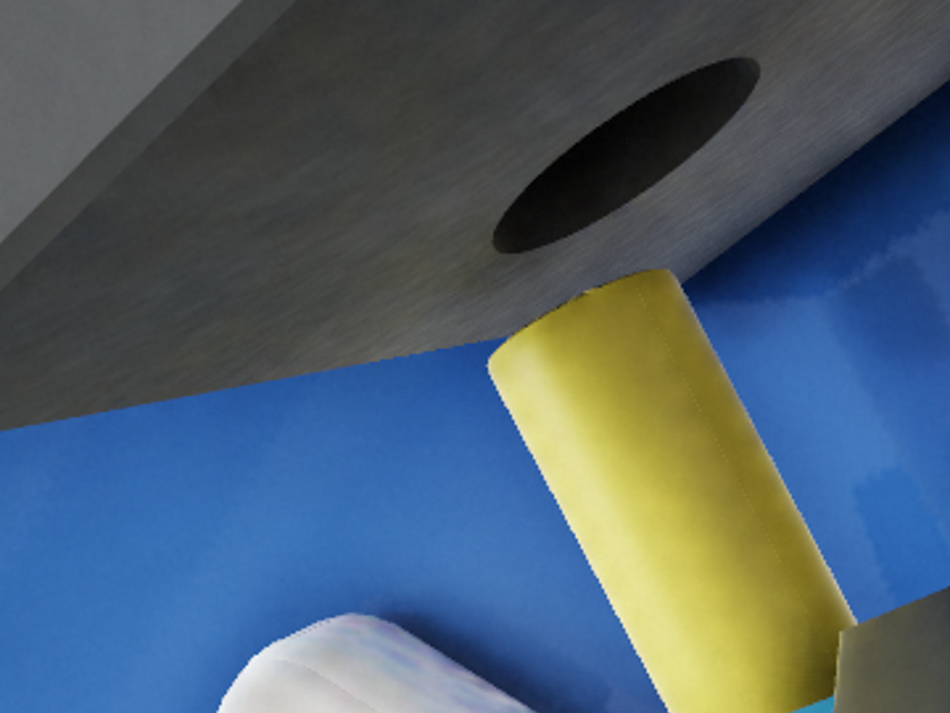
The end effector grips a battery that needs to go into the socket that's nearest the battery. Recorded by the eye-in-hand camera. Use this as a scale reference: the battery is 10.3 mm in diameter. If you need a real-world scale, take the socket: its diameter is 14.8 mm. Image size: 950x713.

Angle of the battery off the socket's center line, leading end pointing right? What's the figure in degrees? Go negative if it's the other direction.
6.0
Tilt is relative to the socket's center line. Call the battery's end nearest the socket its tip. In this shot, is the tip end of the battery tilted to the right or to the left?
It's tilted to the right.
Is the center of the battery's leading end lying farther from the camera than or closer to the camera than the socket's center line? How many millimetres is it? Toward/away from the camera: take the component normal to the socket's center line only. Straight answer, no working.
3.5 mm farther
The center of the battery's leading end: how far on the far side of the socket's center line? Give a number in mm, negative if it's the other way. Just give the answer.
3.5
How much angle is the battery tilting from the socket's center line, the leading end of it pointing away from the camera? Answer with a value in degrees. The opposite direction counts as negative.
1.0
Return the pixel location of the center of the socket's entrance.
(627, 159)
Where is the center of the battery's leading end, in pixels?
(577, 314)
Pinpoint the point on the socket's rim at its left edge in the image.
(495, 250)
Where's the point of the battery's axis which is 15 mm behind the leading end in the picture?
(720, 585)
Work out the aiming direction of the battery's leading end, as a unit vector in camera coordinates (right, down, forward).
[-0.47, -0.88, -0.04]
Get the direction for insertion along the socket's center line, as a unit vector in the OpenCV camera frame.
[-0.56, -0.83, -0.06]
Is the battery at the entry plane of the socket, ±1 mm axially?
No
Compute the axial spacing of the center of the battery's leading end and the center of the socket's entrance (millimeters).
3.9
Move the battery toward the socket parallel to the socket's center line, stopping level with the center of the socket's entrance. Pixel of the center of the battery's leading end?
(531, 247)
